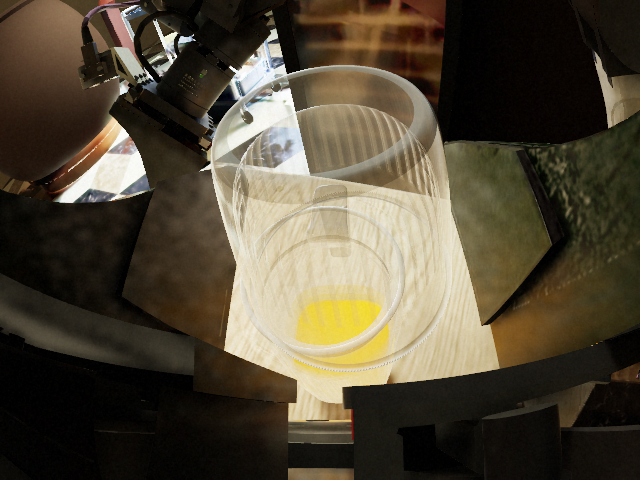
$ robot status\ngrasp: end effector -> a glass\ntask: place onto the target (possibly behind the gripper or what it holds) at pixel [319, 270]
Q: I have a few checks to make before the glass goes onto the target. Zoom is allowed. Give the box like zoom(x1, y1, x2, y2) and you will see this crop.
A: zoom(220, 100, 580, 460)
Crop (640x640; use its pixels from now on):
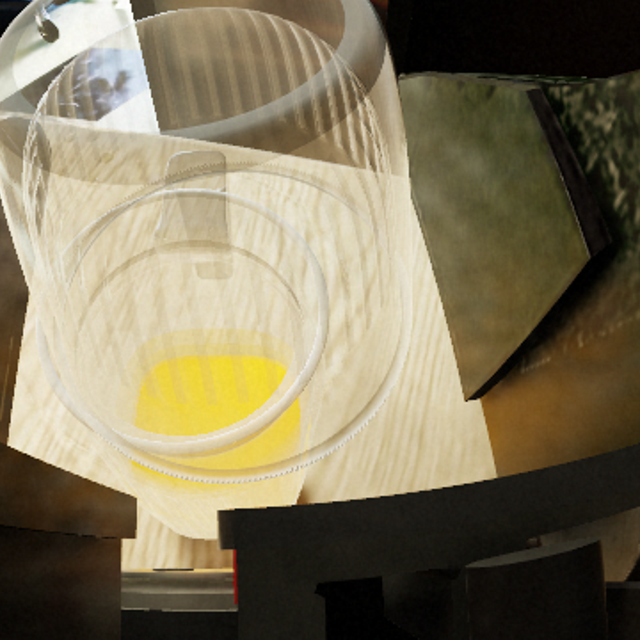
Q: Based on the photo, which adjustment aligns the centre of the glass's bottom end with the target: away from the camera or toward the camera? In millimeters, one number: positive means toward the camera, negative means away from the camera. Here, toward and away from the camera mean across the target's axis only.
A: -4.0
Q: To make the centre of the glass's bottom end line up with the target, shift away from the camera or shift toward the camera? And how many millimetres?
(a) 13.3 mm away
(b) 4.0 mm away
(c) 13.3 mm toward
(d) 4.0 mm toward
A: b
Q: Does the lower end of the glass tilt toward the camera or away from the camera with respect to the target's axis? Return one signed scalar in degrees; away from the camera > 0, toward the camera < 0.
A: -1.4
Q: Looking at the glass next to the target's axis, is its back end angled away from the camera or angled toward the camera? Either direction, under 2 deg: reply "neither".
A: neither
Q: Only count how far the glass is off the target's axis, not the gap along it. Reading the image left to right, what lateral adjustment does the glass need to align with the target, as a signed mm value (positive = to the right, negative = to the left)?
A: -12.5 mm
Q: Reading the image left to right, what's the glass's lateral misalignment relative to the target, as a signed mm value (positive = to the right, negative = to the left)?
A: +12.5 mm
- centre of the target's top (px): (177,303)
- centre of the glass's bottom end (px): (229,302)
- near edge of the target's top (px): (204,450)
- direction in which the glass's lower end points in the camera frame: [0.17, 0.57, 0.81]
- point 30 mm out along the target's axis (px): (157,234)
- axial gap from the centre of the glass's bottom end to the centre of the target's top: 2.5 mm
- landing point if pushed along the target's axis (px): (229,307)
